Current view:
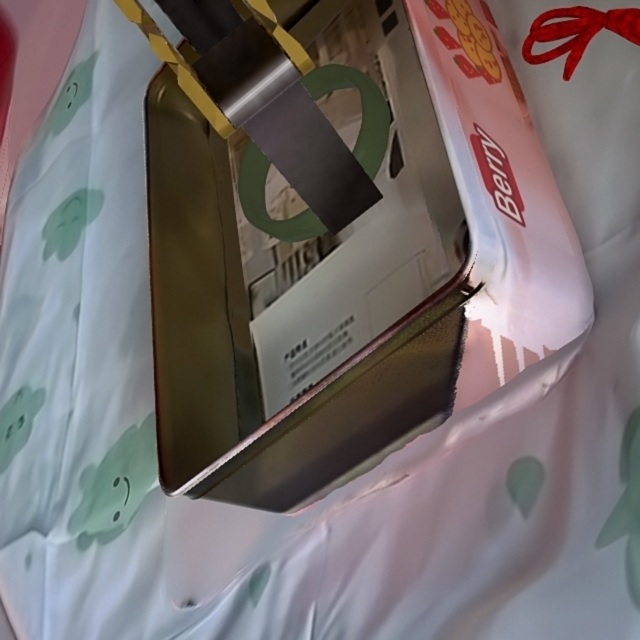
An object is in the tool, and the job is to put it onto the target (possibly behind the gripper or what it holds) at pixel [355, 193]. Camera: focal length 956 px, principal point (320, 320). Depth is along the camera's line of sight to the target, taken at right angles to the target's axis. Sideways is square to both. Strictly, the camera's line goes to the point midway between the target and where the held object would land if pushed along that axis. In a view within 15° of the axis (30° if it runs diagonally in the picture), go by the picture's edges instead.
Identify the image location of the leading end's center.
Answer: (322, 160)
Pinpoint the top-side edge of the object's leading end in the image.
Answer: (368, 80)
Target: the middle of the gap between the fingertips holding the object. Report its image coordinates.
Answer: (317, 162)
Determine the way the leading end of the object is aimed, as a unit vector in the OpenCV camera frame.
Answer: [0.68, 0.35, 0.64]
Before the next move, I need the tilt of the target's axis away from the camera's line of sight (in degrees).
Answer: 55°
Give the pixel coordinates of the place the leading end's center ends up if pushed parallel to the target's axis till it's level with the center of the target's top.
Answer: (338, 168)
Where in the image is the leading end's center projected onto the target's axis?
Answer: (338, 185)
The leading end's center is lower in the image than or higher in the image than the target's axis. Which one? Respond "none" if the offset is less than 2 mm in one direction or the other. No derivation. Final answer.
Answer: higher
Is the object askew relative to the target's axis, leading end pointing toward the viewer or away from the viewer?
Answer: away
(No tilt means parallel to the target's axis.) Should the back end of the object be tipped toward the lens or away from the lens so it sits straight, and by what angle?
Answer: Away from the lens, 4°
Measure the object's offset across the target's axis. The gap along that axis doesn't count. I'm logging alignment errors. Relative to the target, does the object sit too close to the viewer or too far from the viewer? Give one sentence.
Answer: It sits too far from the viewer.
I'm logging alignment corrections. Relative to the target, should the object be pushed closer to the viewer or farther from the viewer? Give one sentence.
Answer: It should be pushed closer to the viewer.
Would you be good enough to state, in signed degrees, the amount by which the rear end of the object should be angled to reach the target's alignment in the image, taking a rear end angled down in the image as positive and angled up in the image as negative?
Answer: +6°
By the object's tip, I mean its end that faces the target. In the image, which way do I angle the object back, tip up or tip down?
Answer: Tip up
